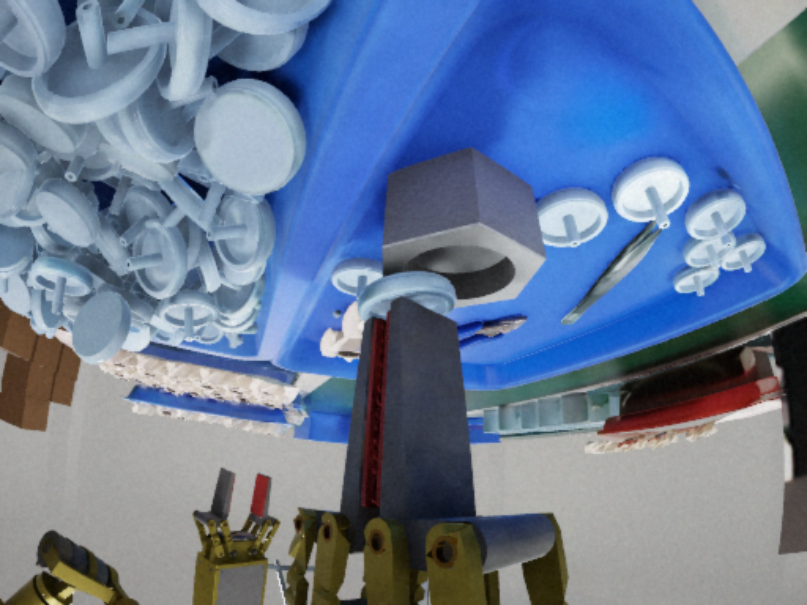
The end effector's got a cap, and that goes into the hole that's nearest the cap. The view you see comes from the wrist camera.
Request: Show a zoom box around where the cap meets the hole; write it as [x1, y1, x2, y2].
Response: [230, 80, 630, 480]
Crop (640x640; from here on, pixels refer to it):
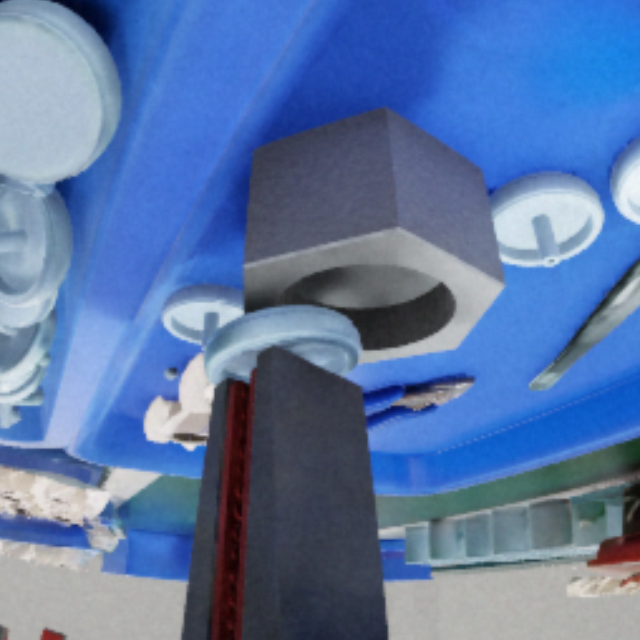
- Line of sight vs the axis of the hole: 62°

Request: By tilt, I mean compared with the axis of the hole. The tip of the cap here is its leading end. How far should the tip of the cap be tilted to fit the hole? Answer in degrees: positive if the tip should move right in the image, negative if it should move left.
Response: +10°

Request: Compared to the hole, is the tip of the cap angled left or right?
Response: Left.

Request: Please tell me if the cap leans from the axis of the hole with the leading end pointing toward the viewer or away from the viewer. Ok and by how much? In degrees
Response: 1° toward

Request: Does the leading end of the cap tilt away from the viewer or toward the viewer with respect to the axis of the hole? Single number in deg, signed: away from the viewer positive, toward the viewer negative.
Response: -1
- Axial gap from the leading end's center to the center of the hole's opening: 5.4 mm
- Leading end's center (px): (280, 340)
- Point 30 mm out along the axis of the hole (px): (369, 456)
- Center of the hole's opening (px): (365, 313)
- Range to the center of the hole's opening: 11.6 cm
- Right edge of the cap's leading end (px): (353, 329)
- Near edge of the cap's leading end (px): (274, 306)

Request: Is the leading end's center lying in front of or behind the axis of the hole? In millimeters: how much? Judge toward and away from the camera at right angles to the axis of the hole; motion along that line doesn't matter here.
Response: 2.0 mm behind

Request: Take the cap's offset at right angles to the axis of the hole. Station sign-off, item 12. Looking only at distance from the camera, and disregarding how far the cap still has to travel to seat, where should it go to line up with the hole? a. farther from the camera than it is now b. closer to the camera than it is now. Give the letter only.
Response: b
